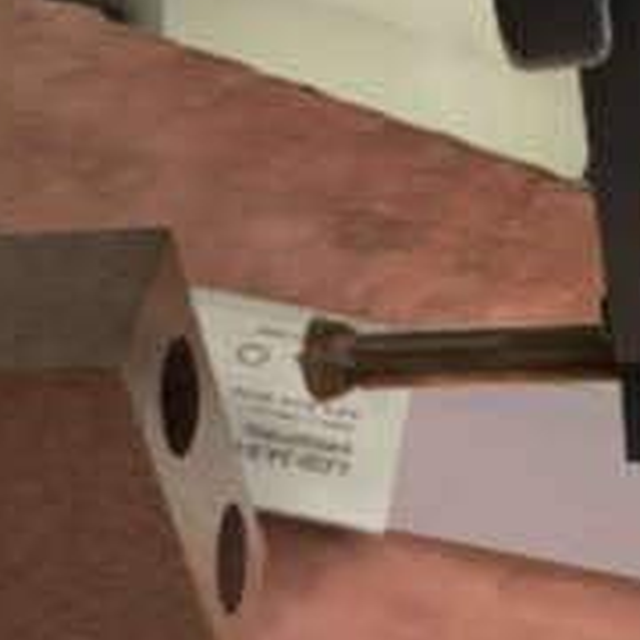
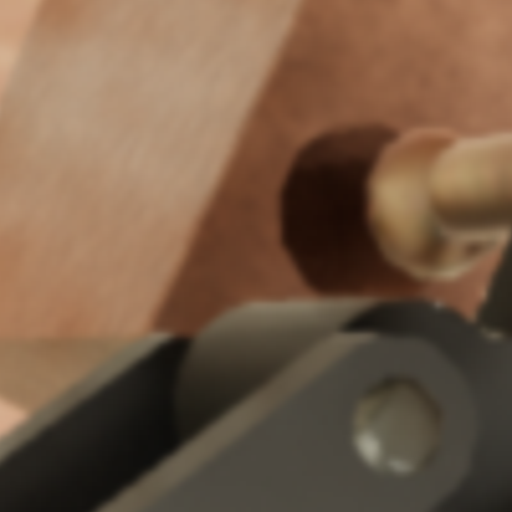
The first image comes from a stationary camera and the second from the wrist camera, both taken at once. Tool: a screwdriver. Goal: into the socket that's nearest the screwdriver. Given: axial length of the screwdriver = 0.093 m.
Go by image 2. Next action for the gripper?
Shift the screwdriver 3.1 mm further from the camera. Then guide it straight in.
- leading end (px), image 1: (308, 359)
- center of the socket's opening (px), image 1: (180, 396)
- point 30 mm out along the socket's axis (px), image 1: (502, 387)
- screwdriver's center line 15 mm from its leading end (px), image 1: (469, 353)
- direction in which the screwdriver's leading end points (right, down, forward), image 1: [-0.99, 0.06, 0.16]
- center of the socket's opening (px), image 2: (365, 216)
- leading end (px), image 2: (424, 204)
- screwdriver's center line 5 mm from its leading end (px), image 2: (472, 199)
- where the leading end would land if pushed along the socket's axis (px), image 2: (318, 219)
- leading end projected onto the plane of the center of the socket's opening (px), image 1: (183, 363)
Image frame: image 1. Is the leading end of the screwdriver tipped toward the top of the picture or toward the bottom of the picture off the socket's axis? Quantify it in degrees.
0.4° down
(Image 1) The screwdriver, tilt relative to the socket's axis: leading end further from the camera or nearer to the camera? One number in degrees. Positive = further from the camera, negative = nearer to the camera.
+0.9
